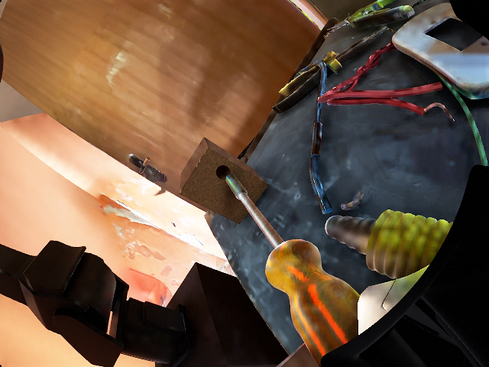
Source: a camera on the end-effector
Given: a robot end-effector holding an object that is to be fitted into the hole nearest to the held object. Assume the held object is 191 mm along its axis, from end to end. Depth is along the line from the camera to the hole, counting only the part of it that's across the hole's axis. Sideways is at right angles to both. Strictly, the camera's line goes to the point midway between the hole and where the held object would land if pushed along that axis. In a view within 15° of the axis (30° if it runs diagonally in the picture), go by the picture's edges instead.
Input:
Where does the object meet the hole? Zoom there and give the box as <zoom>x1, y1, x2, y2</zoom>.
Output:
<zoom>160, 130, 260, 230</zoom>
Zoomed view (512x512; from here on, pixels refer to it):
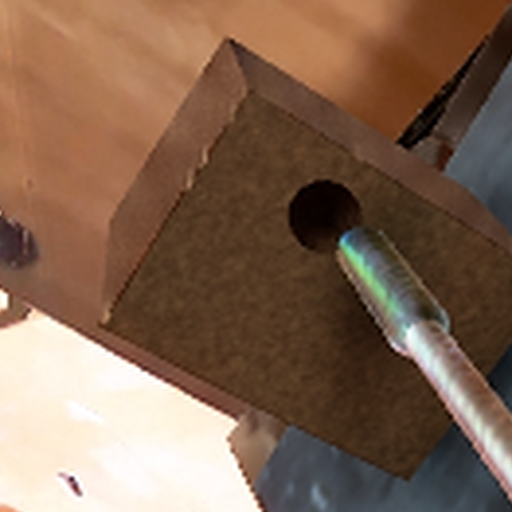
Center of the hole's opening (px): (325, 217)
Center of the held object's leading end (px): (363, 249)
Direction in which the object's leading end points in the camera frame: [-0.31, -0.38, 0.87]
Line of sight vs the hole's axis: 20.7 degrees
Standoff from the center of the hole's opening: 1 mm
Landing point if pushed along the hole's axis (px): (362, 248)
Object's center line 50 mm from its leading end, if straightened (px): (441, 390)
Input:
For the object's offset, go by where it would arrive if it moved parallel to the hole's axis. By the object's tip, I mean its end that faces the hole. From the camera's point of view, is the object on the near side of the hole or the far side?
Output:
The far side.
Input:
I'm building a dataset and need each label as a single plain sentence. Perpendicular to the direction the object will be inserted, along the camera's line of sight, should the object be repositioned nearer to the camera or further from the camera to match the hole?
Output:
It should be repositioned nearer to the camera.
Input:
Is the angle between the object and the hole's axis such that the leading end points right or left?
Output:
Left
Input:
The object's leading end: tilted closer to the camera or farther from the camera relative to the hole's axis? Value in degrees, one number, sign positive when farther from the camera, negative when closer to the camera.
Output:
-2.9
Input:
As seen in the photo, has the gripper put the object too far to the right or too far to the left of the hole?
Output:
It has put it too far to the right.
